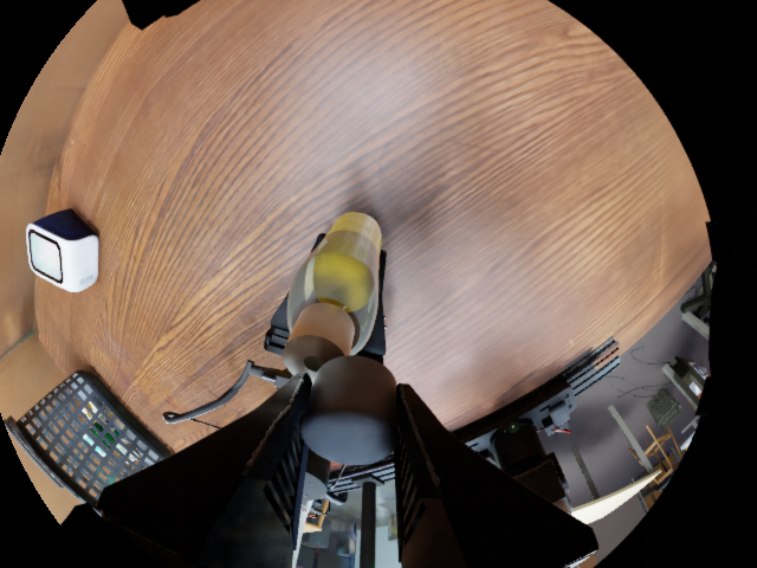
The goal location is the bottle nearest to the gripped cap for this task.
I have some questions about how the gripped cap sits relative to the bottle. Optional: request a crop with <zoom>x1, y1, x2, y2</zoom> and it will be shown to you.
<zoom>180, 280, 450, 550</zoom>
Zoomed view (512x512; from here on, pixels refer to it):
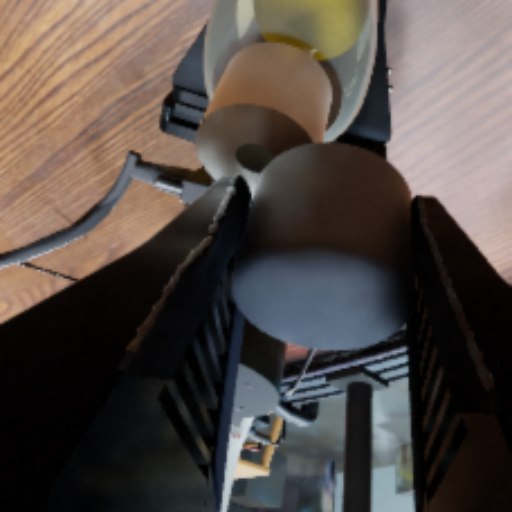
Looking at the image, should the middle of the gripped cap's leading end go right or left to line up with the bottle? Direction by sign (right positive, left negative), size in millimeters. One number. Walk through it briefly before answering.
Leading end at (333, 205), bottle at (254, 158)
Gap along the axis ≈ 4.4 mm
Pushed straight on, it lands at (335, 190)
Its miss has a component of 85.9 px right
Scale that way ≈ 4.83 px/mm
Offset = 85.9 / 4.83 = 17.8 mm
Answer: -17.8
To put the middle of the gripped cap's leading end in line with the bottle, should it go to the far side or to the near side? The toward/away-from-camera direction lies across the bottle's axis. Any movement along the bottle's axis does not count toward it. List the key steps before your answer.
Leading end at (333, 205), bottle at (254, 158)
Gap along the axis ≈ 4.4 mm
Pushed straight on, it lands at (335, 190)
Its miss has a component of 13.5 px to the far side
Scale that way ≈ 3.42 px/mm
Offset = 13.5 / 3.42 = 3.9 mm
Answer: Near side
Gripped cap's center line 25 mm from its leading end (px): (322, 301)
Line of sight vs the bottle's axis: 43°
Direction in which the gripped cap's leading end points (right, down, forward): [0.01, -0.35, 0.94]
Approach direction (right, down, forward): [0.02, -0.41, 0.91]
